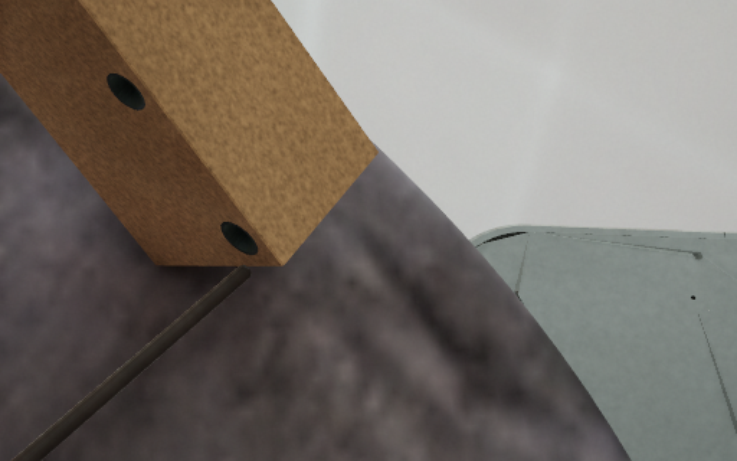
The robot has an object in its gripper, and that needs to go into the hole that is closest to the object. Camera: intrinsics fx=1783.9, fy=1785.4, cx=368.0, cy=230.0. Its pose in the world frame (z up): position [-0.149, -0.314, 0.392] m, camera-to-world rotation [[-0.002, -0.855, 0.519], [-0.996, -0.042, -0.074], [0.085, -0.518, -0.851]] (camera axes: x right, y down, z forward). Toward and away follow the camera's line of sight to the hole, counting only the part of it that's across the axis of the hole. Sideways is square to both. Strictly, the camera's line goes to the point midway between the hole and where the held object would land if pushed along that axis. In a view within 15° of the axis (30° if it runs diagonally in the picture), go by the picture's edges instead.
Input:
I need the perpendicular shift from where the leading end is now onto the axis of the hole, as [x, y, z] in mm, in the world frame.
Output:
[3.6, 5.3, 1.4]
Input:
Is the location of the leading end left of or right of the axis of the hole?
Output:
Right
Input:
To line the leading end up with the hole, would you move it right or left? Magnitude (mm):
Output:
Left, 6.5 mm
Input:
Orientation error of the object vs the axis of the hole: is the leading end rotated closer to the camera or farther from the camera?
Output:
Closer
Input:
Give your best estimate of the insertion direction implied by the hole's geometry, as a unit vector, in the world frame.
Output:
[0.83, -0.56, 0.00]
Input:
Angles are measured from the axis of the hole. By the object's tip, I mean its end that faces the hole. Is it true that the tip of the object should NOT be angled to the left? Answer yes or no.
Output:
no
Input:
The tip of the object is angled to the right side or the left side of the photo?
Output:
It is angled to the right side.
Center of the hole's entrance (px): (239, 238)
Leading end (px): (247, 269)
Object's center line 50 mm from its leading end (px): (96, 399)
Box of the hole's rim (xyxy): [223, 224, 255, 252]
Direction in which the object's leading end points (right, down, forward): [0.69, -0.61, 0.39]
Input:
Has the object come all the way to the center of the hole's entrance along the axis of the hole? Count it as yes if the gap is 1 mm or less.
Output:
No
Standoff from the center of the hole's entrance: 5.3 mm
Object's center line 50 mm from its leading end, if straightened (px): (121, 416)
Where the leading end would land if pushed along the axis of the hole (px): (259, 254)
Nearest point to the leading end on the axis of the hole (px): (226, 253)
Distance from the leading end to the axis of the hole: 6.6 mm
